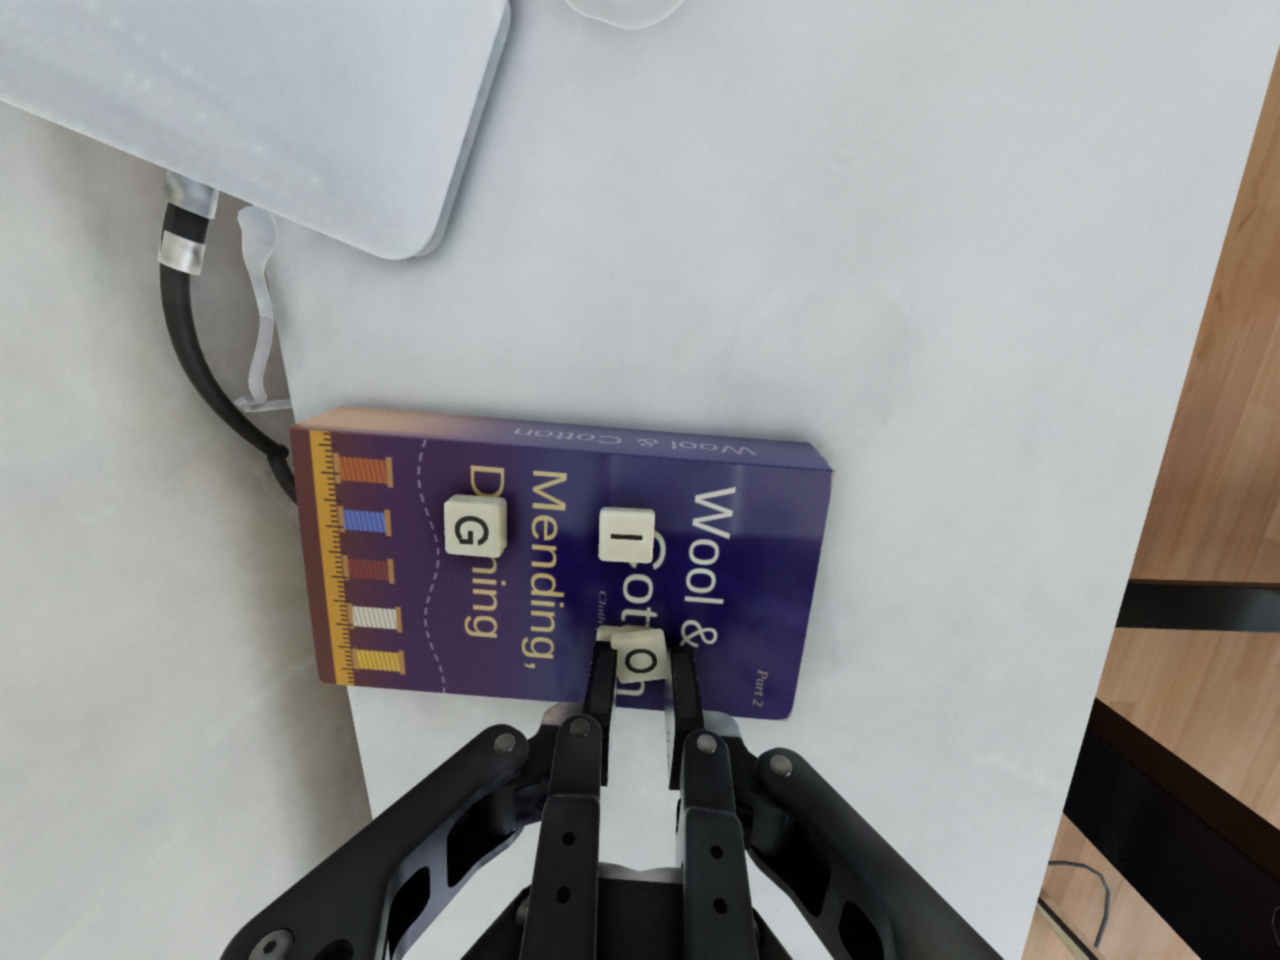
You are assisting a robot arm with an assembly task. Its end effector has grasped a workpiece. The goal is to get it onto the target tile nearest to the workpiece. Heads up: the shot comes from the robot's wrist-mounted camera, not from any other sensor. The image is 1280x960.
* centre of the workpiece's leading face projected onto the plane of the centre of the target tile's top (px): (641, 649)
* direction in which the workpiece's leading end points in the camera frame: [0.02, -0.31, 0.95]

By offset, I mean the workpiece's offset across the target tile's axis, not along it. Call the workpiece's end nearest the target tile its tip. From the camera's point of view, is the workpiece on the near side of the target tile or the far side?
The near side.

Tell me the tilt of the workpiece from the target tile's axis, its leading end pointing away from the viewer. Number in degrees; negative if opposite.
-4.4

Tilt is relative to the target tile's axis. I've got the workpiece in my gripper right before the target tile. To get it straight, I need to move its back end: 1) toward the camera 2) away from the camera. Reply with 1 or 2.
1

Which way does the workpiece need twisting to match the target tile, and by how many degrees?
Clockwise, 13.6°

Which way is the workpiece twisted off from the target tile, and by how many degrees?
Counterclockwise, 13.6°
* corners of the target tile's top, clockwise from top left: (596, 630), (648, 635), (644, 680), (593, 676)

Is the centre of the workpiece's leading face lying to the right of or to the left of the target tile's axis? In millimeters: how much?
right, 7.4 mm

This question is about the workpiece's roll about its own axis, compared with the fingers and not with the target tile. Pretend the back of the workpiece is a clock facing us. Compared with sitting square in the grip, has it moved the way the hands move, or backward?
It has moved backward, 14.0°.

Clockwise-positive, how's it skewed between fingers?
-14.0°
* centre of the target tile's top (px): (620, 655)
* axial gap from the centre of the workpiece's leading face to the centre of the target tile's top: 1.9 mm
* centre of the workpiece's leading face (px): (640, 652)
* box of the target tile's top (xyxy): [593, 630, 648, 680]

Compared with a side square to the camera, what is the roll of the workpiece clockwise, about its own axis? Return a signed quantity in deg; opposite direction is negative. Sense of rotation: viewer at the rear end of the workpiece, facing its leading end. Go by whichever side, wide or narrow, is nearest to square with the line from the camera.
-10.8
